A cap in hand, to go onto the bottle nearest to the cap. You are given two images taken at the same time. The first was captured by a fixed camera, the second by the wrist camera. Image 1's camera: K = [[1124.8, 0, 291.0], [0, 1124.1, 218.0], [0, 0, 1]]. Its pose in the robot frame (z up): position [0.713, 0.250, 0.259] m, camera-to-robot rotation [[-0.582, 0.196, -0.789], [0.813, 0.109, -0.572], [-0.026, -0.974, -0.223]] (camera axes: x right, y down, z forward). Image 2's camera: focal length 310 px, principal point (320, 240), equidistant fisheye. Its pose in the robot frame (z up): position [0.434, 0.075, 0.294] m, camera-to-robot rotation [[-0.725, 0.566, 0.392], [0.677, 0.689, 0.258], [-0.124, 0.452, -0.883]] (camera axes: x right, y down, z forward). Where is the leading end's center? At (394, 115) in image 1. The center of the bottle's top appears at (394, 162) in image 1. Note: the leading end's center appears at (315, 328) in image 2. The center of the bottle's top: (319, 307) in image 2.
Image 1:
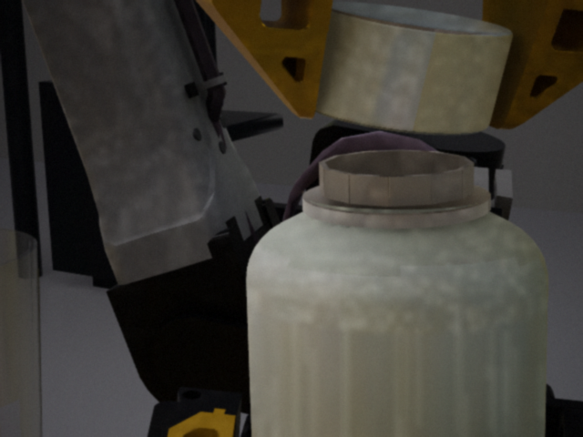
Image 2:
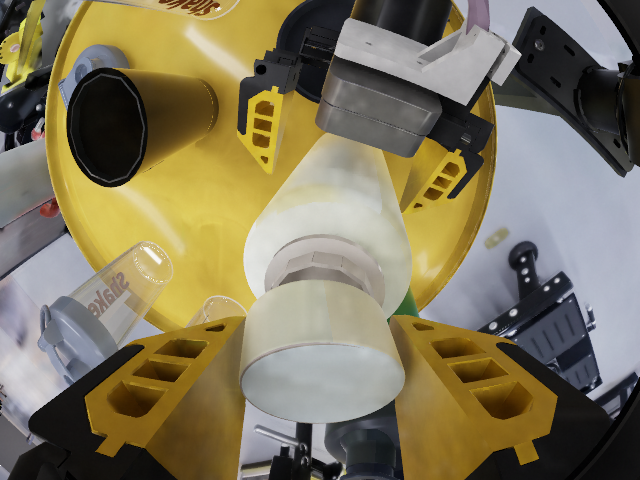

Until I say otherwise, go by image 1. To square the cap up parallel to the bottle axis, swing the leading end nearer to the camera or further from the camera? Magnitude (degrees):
2° nearer
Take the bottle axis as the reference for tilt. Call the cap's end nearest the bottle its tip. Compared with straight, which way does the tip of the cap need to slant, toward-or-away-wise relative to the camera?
Toward the camera
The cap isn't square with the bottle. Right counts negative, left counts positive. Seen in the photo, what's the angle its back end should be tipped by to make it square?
10°
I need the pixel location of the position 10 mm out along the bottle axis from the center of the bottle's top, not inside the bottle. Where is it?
(394, 120)
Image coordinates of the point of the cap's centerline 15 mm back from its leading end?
(405, 51)
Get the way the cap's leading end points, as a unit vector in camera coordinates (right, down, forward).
[-0.14, 0.95, 0.27]
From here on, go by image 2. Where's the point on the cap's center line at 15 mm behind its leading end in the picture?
(316, 367)
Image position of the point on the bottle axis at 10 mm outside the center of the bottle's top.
(315, 327)
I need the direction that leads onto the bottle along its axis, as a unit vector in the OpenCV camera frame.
[0.12, -0.45, 0.88]
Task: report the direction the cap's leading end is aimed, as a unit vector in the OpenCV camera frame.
[-0.03, -0.53, 0.85]
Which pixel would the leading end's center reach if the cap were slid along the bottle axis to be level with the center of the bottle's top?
(319, 307)
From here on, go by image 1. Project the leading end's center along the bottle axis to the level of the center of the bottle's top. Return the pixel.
(394, 162)
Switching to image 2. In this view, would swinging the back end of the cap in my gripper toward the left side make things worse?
No
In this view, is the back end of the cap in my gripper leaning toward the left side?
No
